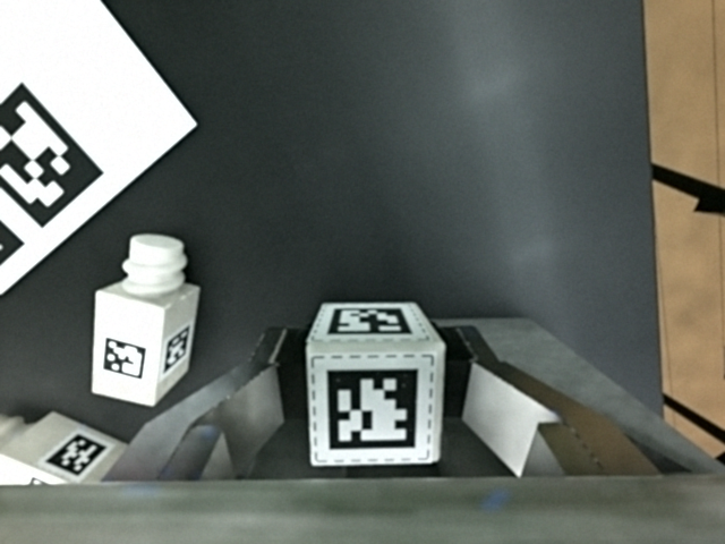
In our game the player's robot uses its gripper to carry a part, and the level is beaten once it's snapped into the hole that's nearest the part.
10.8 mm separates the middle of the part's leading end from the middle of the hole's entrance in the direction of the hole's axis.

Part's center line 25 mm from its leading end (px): x=372, y=336
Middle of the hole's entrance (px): x=396, y=451
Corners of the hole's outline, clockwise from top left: x=345, y=410, x=436, y=409, x=471, y=509, x=338, y=512
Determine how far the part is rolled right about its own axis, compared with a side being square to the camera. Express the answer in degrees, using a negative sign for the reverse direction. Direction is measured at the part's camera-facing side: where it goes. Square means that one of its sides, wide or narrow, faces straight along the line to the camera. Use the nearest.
3
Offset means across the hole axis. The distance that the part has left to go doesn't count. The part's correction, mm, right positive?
7.2 mm
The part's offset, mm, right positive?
-7.2 mm
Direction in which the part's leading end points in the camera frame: [0.00, 0.98, 0.18]
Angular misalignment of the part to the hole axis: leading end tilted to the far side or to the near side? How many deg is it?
Near side, 6°
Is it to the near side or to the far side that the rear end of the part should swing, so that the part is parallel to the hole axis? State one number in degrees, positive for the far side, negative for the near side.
-6
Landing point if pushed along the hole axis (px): x=371, y=450
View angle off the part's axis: 52°
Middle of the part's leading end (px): x=371, y=420
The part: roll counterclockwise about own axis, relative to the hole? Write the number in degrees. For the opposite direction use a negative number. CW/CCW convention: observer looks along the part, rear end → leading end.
1
